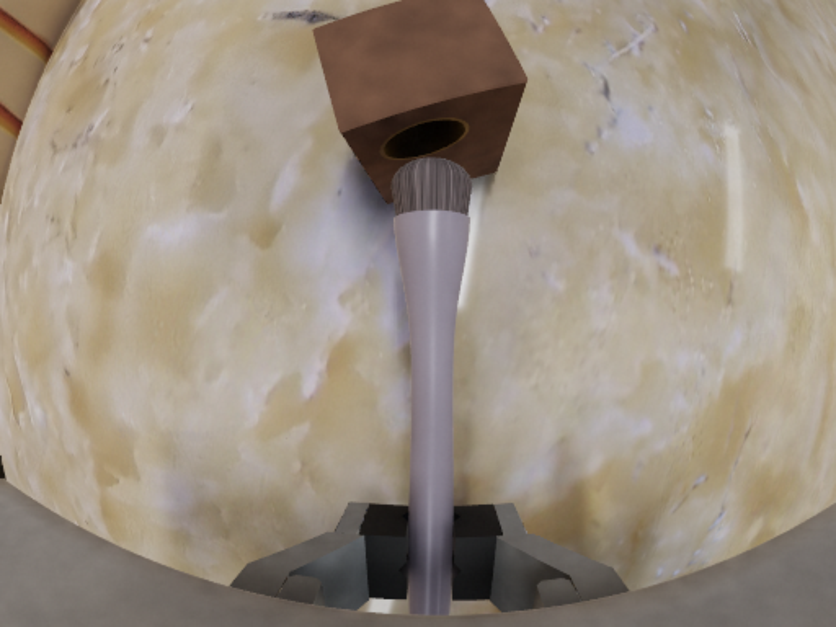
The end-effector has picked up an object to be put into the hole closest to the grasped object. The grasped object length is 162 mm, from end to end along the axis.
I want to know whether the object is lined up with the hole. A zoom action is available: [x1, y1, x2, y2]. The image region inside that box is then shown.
[240, 50, 650, 460]
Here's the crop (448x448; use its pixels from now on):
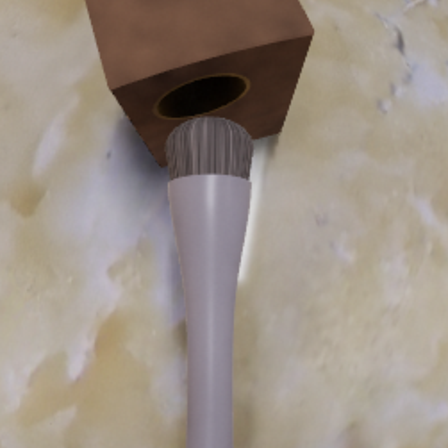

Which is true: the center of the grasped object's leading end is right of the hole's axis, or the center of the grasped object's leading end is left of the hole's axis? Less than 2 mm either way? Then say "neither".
neither

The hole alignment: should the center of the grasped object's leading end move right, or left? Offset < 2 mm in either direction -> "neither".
neither

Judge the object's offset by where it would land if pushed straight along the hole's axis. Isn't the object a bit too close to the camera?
Yes

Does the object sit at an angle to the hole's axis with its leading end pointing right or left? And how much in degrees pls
16.4 deg right

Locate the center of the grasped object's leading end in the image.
(209, 120)

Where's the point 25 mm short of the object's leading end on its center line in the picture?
(210, 246)

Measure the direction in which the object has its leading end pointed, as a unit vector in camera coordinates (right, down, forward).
[0.00, -1.00, 0.00]

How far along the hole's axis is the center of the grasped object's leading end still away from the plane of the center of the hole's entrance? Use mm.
6 mm

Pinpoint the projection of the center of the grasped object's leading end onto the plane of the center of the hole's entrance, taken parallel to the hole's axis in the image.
(199, 93)
